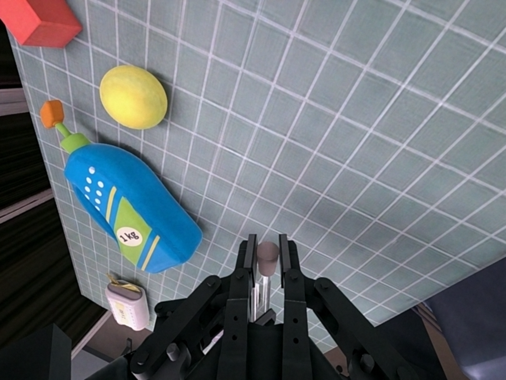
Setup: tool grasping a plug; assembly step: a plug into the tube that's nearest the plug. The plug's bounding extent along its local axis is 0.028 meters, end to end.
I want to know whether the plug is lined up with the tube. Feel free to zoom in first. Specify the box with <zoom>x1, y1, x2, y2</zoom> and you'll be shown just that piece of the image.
<zoom>220, 240, 320, 340</zoom>
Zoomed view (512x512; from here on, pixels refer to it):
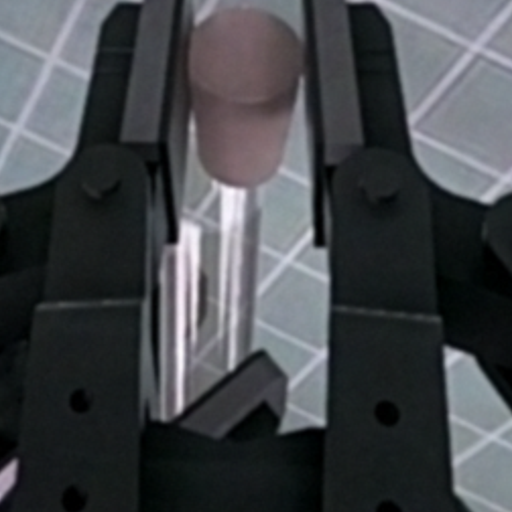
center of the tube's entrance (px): [212, 180]
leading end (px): [240, 151]
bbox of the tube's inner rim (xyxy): [165, 141, 259, 223]
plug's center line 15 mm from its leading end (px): [242, 99]
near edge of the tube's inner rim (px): [210, 223]
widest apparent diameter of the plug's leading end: 88 px
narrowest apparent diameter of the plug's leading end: 76 px
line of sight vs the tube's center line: 35.7 degrees
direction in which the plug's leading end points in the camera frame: [0.01, 0.82, 0.57]

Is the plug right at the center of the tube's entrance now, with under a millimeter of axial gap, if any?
no
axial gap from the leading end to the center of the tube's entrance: 4.9 mm
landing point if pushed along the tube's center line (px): [239, 169]
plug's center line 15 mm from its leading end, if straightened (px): [242, 95]
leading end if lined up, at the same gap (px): [212, 163]

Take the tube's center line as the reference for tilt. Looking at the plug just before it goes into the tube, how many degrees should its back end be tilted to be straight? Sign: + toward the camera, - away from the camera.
-3.0°

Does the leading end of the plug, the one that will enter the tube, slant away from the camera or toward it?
away

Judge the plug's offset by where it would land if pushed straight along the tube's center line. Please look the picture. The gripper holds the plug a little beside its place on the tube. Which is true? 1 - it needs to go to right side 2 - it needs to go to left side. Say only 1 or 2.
2
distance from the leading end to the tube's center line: 5.5 mm
